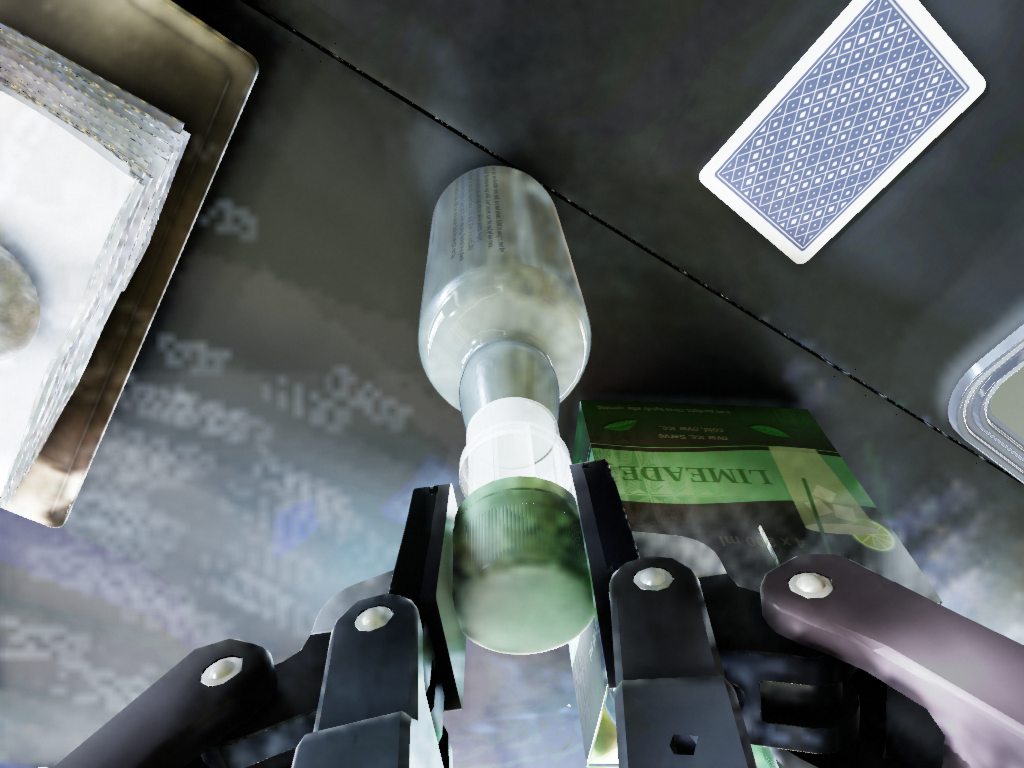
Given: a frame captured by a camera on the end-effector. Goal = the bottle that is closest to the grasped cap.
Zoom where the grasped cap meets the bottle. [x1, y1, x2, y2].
[390, 390, 660, 660]
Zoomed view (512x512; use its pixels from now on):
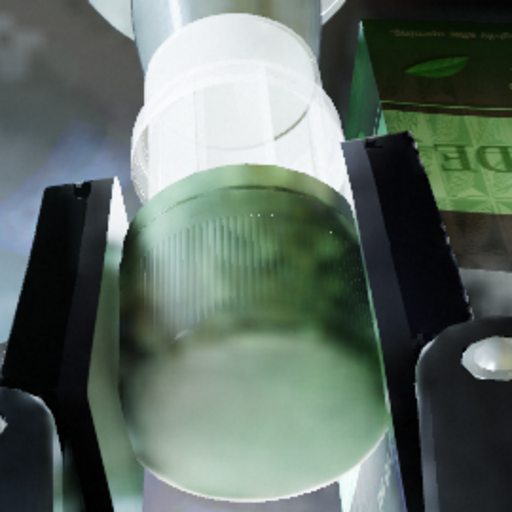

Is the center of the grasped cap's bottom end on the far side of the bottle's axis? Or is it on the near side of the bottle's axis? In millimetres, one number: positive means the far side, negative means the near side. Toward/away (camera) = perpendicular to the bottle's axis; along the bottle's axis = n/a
-2

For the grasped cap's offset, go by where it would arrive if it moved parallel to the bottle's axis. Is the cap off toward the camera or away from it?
toward

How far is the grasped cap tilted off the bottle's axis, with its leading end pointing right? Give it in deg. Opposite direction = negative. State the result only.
0

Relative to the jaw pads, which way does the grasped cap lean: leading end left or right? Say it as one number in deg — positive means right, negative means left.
1
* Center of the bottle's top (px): [245, 233]
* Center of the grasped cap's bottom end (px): [244, 256]
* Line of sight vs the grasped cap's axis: 45°
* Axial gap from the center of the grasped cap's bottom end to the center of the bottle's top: 5 mm
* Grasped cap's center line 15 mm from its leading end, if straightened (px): [254, 375]
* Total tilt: 1°
